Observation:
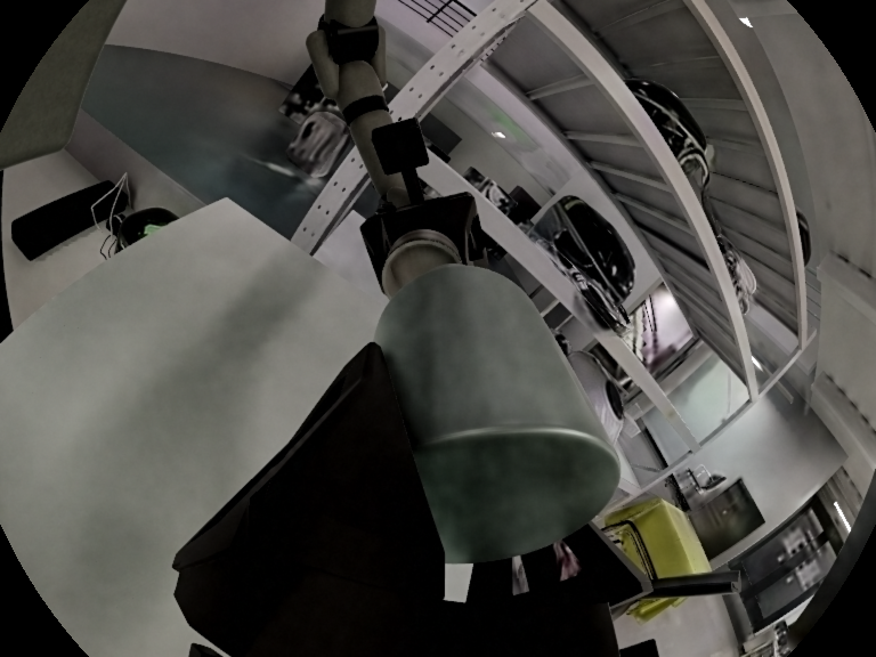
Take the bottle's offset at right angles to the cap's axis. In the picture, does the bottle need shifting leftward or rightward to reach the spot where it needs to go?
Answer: It needs shifting leftward.

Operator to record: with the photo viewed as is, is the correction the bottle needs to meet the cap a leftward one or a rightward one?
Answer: Leftward

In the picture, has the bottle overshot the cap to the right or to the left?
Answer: It has overshot to the right.
